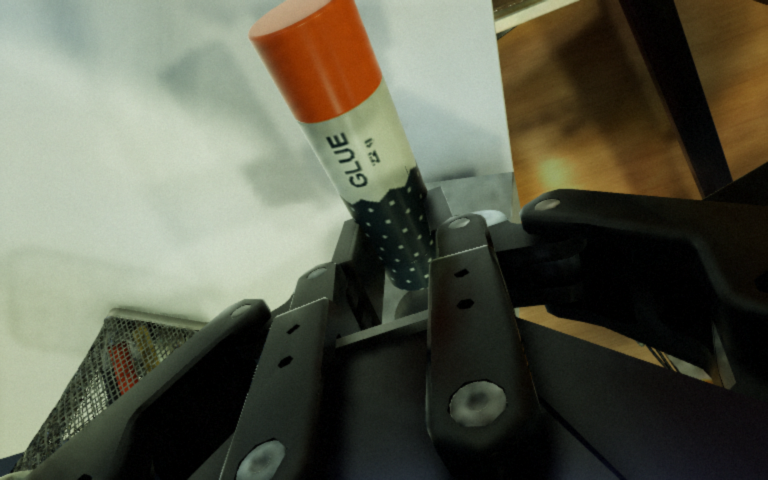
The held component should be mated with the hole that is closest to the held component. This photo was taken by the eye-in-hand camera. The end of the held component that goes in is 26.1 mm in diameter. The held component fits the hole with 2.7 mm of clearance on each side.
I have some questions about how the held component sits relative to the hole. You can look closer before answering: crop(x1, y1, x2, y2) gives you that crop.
crop(190, 50, 580, 440)
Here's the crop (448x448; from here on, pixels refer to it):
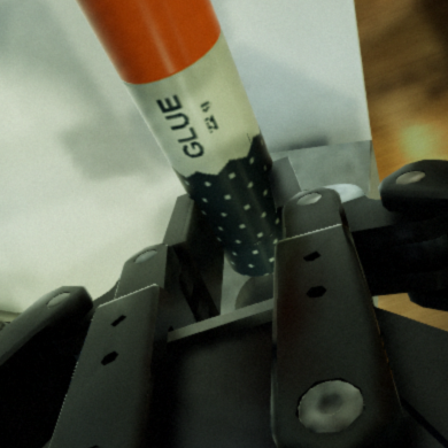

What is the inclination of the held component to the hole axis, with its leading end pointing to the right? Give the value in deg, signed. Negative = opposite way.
1

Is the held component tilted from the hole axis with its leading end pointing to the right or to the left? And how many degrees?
right, 1 degree

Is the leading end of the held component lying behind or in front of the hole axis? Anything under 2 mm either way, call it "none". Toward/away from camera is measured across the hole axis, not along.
behind

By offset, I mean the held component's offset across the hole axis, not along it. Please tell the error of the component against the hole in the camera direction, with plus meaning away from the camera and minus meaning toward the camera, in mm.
+5 mm

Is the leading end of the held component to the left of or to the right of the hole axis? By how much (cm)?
right, 0.4 cm

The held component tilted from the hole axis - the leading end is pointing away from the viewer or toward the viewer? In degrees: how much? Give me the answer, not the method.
toward, 1 degree

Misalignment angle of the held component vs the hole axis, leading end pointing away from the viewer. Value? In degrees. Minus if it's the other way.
-1
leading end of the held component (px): [262, 245]
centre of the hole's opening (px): [276, 300]
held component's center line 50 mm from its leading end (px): [203, 127]
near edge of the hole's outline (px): [293, 335]
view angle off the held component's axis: 43 degrees
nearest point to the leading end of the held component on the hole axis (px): [255, 260]
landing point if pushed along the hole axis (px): [282, 286]
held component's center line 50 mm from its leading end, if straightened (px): [205, 127]
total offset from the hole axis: 0.6 cm
